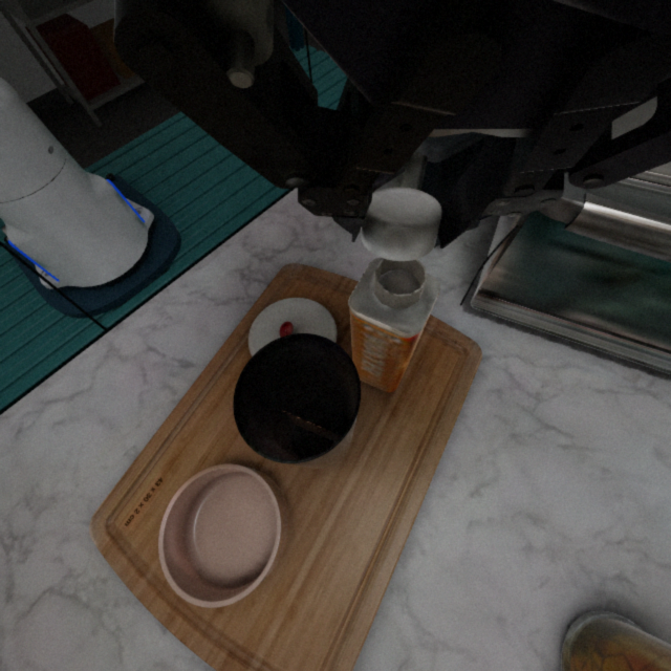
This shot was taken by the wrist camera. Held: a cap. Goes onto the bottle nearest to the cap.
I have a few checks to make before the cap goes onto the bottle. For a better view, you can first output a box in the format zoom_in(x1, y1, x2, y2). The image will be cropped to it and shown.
zoom_in(310, 150, 480, 320)
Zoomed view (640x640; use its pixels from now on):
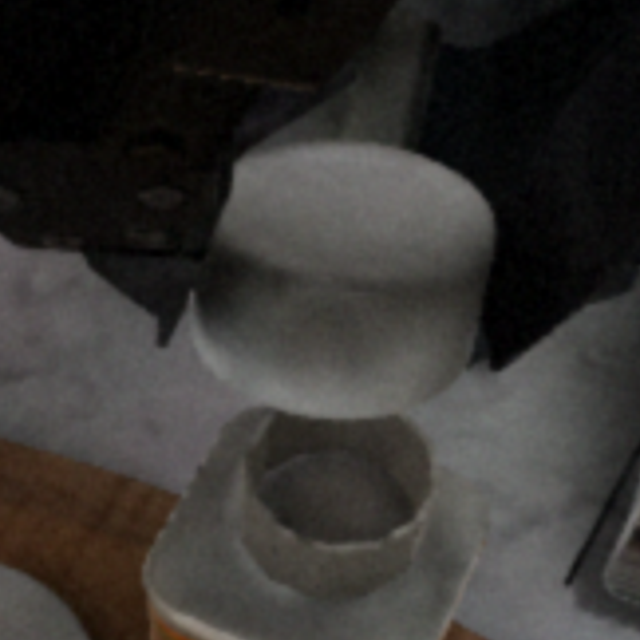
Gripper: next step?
Tilt the cap's tail end 14° towards the camera, pivoting on its leading end. Shift the cap 6 mm right and 10 mm away from the camera. Then guide it straight on.
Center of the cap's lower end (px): (329, 337)
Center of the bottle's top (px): (340, 469)
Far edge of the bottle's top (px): (354, 391)
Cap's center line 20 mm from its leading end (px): (349, 213)
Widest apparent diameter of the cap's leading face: 279 px
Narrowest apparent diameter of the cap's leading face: 162 px
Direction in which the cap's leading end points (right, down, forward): [0.00, 0.64, 0.77]
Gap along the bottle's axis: 46 mm
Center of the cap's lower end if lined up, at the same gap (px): (376, 290)
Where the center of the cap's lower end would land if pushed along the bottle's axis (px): (301, 510)
